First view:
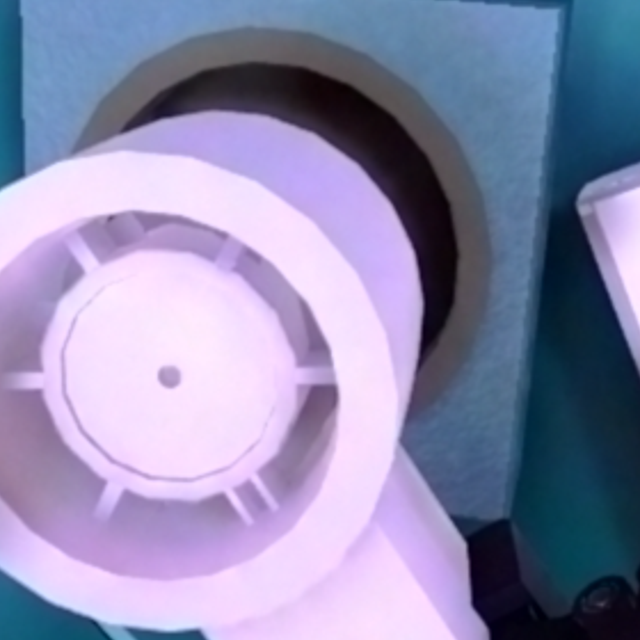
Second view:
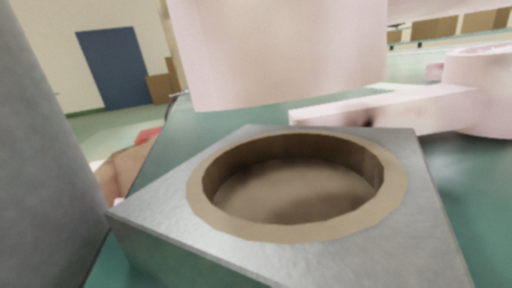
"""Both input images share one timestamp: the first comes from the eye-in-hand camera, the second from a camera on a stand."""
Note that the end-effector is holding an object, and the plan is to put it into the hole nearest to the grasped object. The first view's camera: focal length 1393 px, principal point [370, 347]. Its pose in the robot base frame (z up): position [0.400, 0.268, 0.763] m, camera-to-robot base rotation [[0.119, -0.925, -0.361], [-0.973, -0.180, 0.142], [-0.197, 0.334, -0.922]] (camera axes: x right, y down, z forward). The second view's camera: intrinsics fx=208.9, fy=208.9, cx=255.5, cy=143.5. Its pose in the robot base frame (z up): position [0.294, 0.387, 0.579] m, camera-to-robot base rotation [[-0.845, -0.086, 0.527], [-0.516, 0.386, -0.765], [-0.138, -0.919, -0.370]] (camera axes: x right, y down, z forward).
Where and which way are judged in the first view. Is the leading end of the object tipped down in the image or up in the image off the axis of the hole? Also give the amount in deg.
Down, 4°
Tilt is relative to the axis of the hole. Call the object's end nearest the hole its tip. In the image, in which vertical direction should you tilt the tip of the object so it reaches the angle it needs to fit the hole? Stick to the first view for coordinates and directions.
Up
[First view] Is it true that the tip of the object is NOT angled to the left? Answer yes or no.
no
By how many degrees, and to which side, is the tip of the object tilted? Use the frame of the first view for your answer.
5° to the left
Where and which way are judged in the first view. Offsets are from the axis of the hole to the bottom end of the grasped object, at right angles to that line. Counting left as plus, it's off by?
-1 mm
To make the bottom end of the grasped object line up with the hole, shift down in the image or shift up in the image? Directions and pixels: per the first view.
Up
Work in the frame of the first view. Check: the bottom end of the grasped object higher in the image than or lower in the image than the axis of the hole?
Lower
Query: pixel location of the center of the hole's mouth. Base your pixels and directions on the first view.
[269, 254]
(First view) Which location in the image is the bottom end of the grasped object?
[228, 307]
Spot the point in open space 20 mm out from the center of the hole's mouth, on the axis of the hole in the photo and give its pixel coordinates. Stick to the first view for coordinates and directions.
[235, 288]
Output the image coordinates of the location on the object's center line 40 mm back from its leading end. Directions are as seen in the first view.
[163, 383]
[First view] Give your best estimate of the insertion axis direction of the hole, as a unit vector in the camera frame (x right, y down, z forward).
[0.20, -0.33, 0.92]
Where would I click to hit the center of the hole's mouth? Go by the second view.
[286, 162]
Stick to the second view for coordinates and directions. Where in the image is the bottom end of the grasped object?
[283, 94]
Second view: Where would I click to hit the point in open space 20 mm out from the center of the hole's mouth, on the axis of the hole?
[281, 112]
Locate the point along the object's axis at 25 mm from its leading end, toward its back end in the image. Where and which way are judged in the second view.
[272, 12]
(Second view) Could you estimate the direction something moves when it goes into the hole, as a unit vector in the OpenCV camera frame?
[0.14, 0.92, 0.37]
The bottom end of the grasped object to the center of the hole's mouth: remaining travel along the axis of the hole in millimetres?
26 mm
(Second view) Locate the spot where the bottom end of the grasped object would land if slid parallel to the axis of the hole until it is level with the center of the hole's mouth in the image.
[289, 162]
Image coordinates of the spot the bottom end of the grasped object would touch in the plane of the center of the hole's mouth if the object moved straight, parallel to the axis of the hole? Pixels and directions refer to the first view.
[272, 260]
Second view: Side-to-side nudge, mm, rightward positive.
-1 mm
